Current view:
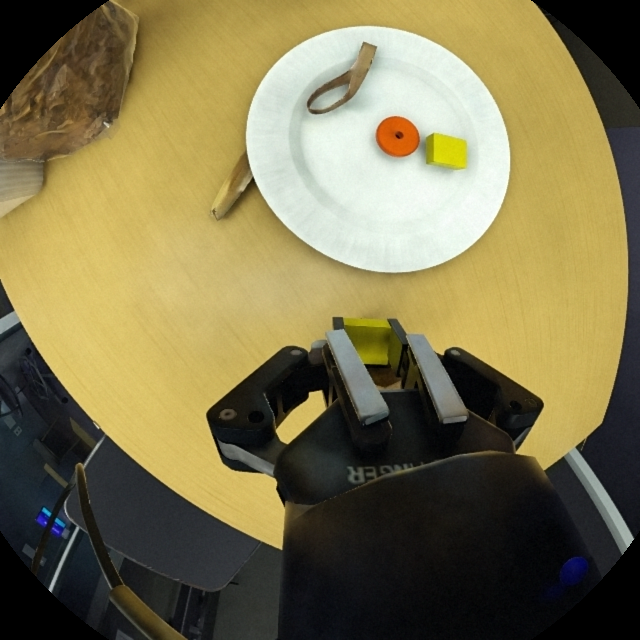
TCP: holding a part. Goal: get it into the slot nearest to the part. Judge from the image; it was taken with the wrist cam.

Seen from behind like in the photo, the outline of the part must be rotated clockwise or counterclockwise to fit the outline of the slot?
counterclockwise
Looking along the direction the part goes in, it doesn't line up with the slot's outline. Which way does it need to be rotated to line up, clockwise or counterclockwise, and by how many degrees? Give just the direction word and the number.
counterclockwise 6
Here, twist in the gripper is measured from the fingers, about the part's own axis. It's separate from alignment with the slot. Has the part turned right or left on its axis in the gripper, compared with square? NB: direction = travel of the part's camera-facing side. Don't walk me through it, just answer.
Left
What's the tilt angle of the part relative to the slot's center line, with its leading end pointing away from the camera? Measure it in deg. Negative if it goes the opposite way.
-1
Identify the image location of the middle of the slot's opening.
(376, 362)
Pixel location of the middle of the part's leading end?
(362, 359)
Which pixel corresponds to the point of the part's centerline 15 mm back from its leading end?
(365, 339)
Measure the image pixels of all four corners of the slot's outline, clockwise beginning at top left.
(351, 357), (397, 356), (402, 367), (353, 368)
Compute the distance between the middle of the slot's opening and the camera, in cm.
18.1 cm
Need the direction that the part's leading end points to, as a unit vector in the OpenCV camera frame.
[-0.02, 0.92, 0.39]
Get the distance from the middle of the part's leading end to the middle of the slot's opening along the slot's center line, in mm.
2.4
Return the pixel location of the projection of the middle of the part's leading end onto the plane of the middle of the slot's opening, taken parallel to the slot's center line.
(362, 362)
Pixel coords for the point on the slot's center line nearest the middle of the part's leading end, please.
(376, 359)
